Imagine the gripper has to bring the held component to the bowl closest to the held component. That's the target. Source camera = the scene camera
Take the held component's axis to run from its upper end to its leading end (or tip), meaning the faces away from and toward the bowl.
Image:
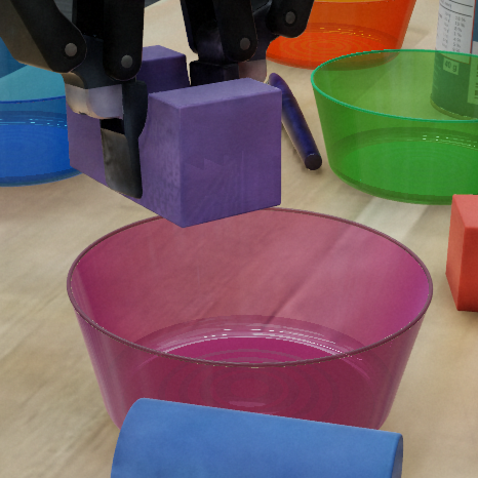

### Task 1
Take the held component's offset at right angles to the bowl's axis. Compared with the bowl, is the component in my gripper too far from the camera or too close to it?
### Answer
It's too far from the camera.

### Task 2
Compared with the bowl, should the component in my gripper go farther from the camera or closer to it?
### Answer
It should go closer to the camera.

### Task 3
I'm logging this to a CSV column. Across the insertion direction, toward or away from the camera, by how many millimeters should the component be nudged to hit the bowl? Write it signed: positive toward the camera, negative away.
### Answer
20

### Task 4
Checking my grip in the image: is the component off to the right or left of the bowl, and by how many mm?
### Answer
Left, 27 mm

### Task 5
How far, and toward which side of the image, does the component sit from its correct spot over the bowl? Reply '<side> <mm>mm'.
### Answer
left 27mm

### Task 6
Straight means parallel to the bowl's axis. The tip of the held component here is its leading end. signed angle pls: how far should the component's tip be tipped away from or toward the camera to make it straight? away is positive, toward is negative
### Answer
+2.6°
